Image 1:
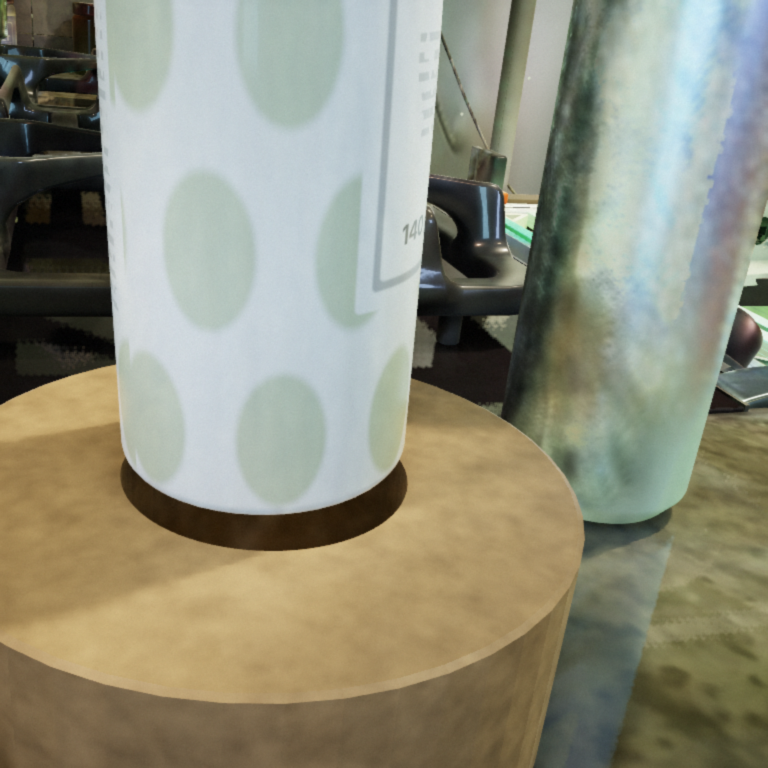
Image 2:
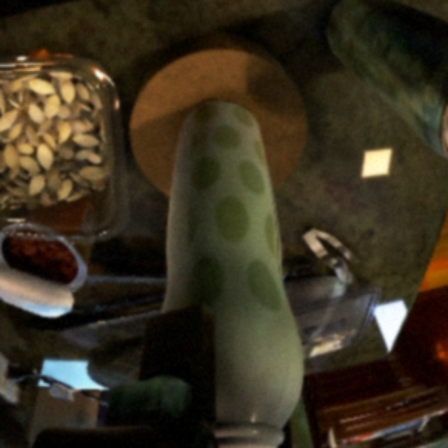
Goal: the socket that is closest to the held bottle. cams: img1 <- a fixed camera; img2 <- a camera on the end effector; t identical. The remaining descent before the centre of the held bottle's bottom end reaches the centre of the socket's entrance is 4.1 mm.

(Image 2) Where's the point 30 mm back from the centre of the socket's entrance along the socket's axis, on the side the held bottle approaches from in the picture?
(222, 161)
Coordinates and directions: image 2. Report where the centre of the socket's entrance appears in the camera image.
(219, 137)
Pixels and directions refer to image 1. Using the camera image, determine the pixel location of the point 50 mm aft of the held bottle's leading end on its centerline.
(269, 181)
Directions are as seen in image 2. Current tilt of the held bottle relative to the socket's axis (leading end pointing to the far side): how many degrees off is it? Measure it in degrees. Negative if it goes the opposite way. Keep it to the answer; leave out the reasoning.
-2
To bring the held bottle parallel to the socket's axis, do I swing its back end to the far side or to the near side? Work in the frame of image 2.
Near side
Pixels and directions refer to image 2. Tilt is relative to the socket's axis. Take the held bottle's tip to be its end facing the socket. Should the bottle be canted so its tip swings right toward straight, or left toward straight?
Left
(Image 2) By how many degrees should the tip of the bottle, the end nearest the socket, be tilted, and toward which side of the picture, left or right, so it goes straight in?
3° to the left
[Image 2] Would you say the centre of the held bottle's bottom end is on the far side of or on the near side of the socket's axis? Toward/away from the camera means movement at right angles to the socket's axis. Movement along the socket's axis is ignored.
Near side
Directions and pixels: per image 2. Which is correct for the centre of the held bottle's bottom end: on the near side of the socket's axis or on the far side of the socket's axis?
Near side
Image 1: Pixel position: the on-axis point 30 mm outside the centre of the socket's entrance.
(276, 320)
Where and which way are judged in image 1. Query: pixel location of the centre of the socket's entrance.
(267, 469)
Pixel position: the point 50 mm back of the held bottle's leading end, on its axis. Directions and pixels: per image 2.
(221, 183)
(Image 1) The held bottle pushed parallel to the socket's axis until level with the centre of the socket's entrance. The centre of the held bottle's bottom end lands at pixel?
(265, 461)
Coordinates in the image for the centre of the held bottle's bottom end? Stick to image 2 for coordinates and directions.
(219, 136)
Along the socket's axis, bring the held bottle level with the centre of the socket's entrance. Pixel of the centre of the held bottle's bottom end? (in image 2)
(219, 133)
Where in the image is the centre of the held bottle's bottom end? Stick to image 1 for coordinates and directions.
(266, 442)
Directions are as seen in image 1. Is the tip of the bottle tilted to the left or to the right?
The tip is tilted to the right.
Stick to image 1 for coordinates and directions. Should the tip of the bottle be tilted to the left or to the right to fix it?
The tip should be tilted to the left.
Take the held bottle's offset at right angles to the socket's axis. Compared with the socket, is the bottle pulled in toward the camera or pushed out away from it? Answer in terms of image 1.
Pushed out
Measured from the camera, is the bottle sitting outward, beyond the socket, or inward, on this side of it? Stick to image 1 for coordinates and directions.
Outward
